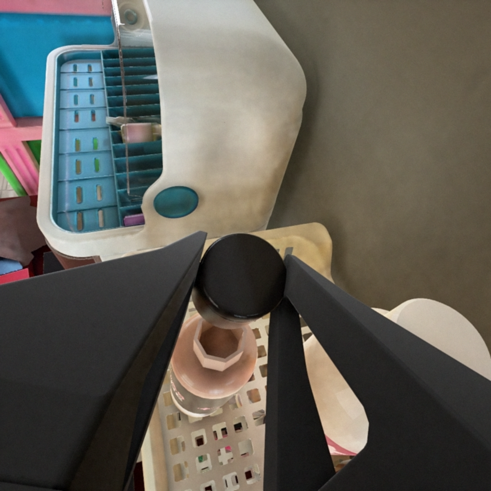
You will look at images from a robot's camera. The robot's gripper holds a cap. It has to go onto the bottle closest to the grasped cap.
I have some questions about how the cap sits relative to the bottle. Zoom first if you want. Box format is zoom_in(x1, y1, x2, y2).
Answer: zoom_in(110, 250, 280, 420)
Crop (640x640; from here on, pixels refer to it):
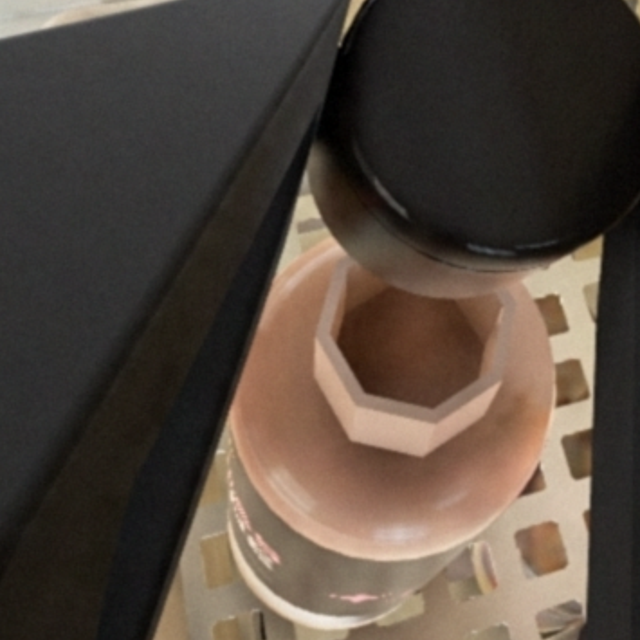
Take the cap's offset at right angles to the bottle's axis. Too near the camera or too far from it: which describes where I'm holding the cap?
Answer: Too far from it.
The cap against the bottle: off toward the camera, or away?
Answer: away
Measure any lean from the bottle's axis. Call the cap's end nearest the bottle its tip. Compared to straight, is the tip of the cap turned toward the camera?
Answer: No
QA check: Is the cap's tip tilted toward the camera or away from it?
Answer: The tip is tilted 10° away from the camera.
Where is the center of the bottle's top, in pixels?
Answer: (418, 319)
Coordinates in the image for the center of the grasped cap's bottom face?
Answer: (451, 150)
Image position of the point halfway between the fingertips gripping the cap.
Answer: (496, 37)
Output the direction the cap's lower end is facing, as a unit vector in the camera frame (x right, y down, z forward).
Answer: [-0.23, 0.38, 0.90]
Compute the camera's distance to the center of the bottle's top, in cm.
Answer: 12.7 cm
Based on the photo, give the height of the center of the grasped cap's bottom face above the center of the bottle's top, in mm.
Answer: 26.6 mm
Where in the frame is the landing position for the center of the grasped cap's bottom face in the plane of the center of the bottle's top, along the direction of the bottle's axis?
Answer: (426, 253)
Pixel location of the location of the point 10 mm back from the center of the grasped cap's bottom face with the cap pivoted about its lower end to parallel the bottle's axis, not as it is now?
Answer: (463, 99)
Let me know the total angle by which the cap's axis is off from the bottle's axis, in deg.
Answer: 12°
